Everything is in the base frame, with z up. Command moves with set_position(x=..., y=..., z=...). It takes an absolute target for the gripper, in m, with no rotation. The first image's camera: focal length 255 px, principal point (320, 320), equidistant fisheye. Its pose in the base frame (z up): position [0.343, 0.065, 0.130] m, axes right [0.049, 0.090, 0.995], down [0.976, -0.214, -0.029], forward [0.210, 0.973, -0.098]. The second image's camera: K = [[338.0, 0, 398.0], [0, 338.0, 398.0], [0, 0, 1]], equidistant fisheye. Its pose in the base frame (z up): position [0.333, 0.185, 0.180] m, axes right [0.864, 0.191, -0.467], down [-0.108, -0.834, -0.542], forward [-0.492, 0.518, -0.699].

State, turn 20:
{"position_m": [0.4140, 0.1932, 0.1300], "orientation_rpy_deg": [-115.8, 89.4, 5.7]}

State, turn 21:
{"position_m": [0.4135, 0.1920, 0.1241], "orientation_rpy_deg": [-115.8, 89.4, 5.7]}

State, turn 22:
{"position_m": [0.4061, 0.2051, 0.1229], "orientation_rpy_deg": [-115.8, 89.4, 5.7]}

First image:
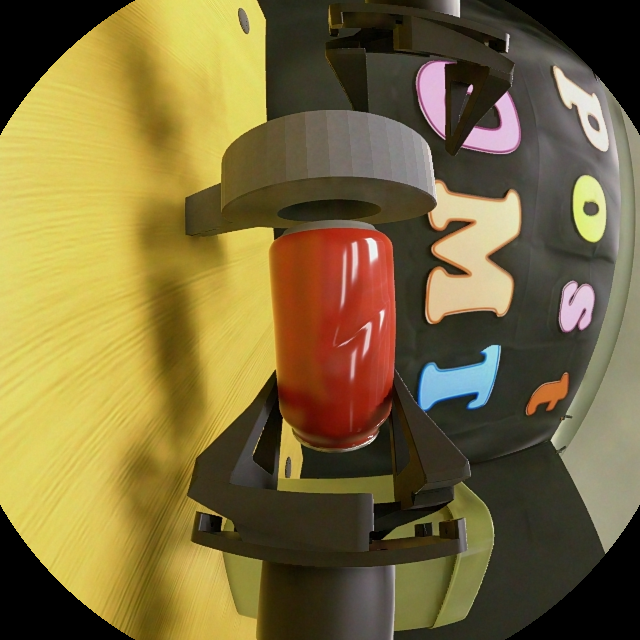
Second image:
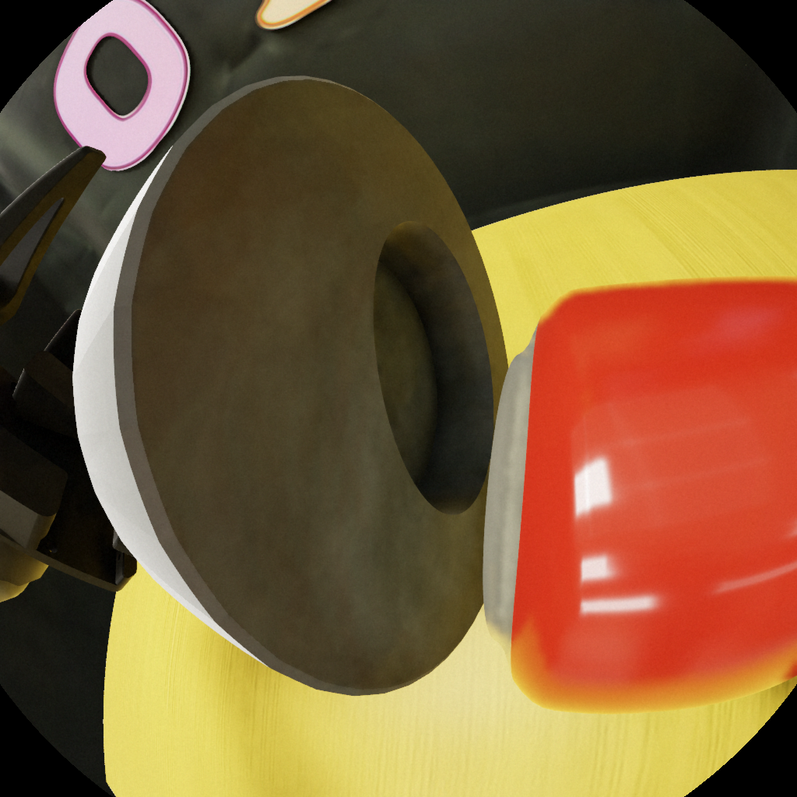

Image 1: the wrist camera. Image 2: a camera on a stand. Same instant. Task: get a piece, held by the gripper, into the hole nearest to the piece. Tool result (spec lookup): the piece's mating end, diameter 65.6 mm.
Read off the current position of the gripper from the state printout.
[0.4061, 0.2051, 0.1229]
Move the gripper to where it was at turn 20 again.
set_position(x=0.4140, y=0.1932, z=0.1300)
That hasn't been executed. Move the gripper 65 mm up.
set_position(x=0.4061, y=0.2051, z=0.1879)
